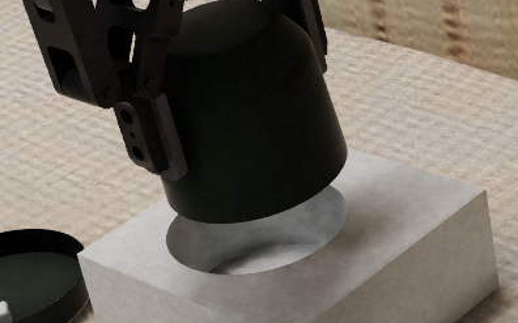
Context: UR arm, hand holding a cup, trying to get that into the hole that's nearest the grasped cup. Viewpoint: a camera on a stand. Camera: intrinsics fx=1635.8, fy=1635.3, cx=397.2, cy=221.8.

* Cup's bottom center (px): (256, 170)
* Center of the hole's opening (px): (256, 222)
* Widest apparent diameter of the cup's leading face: 188 px
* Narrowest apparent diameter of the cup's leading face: 92 px
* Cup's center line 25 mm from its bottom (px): (240, 117)
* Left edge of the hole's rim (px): (166, 242)
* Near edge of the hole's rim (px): (267, 270)
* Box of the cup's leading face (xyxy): [166, 120, 347, 224]
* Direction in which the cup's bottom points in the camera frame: [0.21, 0.82, 0.54]
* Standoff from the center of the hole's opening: 30 mm
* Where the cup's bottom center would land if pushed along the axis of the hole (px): (270, 231)
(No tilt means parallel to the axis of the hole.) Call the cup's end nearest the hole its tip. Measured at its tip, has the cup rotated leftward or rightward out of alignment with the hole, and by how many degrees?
Rightward, 4.1°
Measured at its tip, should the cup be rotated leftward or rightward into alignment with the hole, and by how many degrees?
Leftward, 4.1°
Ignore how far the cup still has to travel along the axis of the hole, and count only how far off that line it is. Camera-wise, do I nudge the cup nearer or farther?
farther
